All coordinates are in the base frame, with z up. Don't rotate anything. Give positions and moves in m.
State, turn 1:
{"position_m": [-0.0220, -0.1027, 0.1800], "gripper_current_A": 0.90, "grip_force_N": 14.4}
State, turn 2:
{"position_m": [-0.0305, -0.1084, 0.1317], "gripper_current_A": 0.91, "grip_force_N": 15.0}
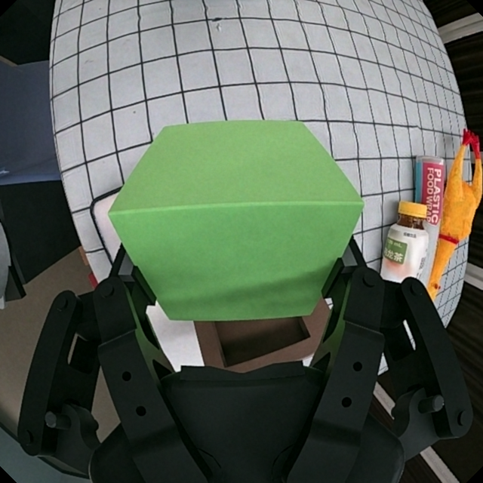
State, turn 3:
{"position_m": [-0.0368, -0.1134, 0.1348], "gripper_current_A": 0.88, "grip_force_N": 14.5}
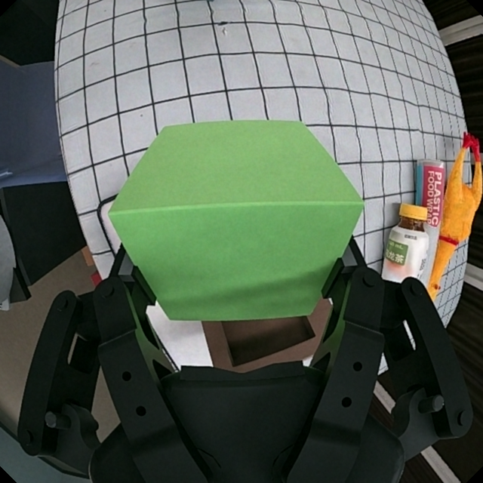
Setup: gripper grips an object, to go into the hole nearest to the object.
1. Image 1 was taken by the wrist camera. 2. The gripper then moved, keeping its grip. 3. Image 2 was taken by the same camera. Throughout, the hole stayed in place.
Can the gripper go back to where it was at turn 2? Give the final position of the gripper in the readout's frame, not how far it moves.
[-0.0305, -0.1084, 0.1317]

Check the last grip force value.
14.5 N
